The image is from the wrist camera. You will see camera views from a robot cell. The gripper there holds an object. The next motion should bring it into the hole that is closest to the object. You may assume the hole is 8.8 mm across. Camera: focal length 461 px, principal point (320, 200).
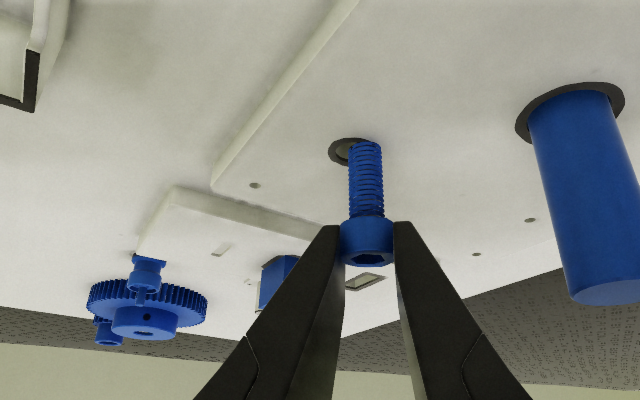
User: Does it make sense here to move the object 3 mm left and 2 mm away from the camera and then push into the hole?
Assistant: Not yet. Swing the object's back end 4 degrees towards the camera, pivoting on its leading end. Then make that move, and slide it straight in.
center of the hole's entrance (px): (352, 152)
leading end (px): (364, 149)
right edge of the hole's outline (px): (370, 152)
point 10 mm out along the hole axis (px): (353, 186)
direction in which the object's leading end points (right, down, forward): [0.01, -0.91, 0.42]
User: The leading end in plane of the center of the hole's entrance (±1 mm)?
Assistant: yes
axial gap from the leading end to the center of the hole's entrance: 1 mm
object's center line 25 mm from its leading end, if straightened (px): (367, 242)
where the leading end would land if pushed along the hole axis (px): (364, 147)
